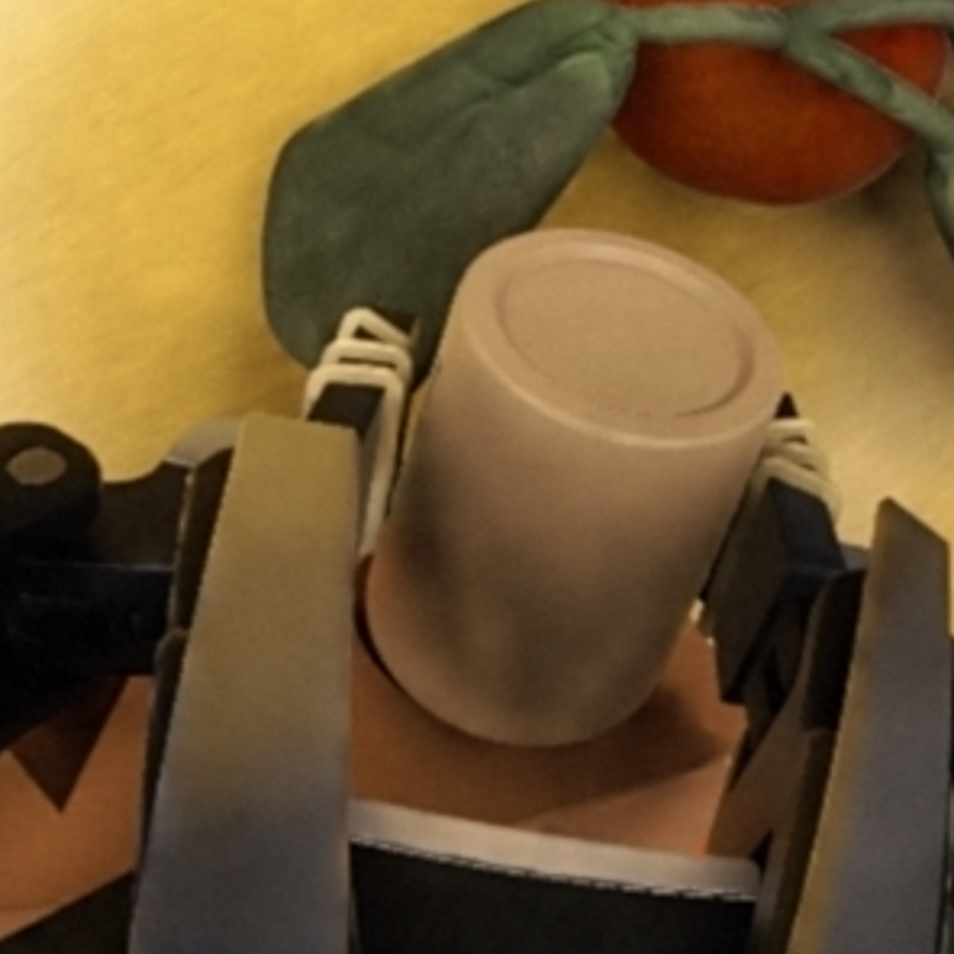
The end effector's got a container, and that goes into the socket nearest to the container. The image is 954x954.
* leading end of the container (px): (521, 607)
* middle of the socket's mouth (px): (497, 612)
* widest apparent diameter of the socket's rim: 296 px
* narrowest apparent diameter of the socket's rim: 208 px
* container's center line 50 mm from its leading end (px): (617, 347)
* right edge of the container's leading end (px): (667, 653)
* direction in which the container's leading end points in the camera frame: [-0.20, 0.79, 0.59]
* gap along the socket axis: 7.5 mm
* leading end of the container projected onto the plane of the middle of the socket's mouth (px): (509, 640)
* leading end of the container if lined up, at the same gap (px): (508, 579)
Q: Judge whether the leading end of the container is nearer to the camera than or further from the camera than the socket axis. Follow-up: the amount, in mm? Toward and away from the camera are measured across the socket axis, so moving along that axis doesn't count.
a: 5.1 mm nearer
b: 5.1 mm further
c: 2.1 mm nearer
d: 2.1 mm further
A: a
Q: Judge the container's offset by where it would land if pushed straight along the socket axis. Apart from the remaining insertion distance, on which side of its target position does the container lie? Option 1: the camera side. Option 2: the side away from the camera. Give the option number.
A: 1
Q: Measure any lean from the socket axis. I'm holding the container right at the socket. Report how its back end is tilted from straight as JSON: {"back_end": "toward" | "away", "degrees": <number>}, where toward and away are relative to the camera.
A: {"back_end": "toward", "degrees": 9}
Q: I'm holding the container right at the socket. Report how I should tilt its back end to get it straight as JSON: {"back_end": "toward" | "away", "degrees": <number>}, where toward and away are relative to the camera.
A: {"back_end": "away", "degrees": 9}
